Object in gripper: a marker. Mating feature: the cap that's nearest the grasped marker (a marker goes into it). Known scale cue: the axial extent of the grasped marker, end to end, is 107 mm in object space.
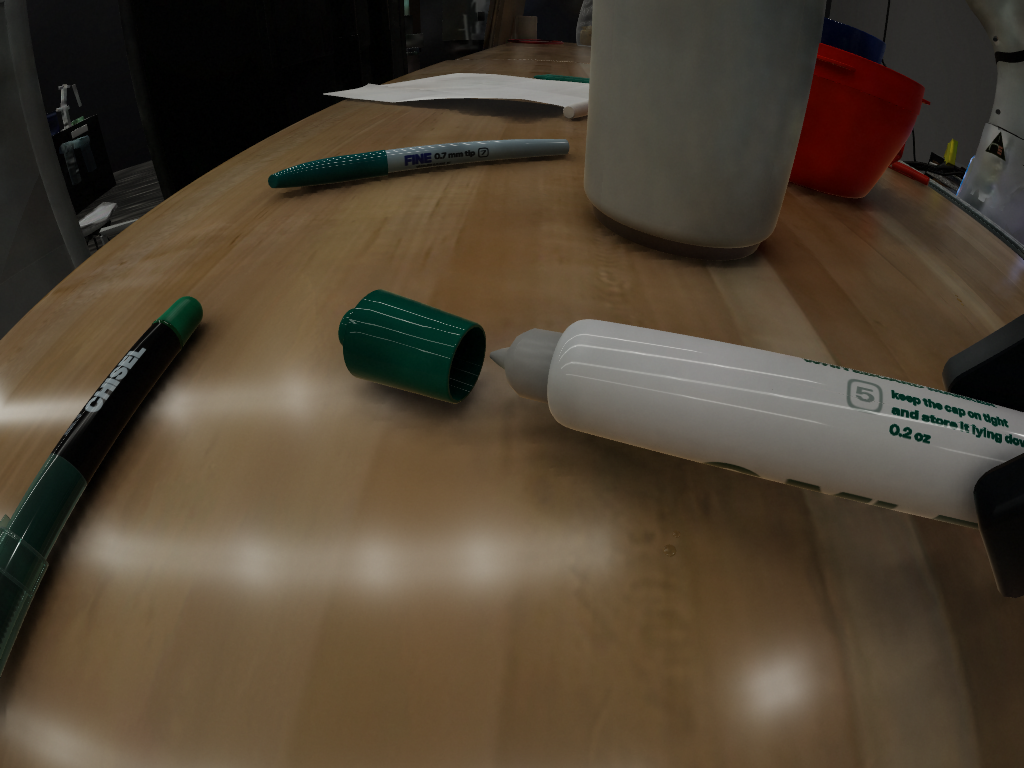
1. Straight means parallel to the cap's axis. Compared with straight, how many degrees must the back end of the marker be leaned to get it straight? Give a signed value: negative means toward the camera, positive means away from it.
+12°

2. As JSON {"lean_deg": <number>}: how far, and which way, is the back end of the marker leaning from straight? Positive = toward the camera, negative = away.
{"lean_deg": 12}

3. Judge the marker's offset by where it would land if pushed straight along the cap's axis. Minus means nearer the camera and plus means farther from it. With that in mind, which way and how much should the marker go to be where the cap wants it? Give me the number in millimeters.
+0.8 mm

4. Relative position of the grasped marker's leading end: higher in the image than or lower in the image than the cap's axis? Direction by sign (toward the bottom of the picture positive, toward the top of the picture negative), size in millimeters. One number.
-2.7

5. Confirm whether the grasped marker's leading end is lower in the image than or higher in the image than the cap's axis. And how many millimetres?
higher, 2.7 mm
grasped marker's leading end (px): (491, 355)
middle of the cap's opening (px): (468, 364)
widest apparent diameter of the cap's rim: 76 px
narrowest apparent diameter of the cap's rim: 29 px
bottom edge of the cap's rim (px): (457, 400)
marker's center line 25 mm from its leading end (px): (628, 383)
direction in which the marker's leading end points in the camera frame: [-0.85, -0.20, 0.49]
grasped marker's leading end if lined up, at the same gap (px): (488, 370)
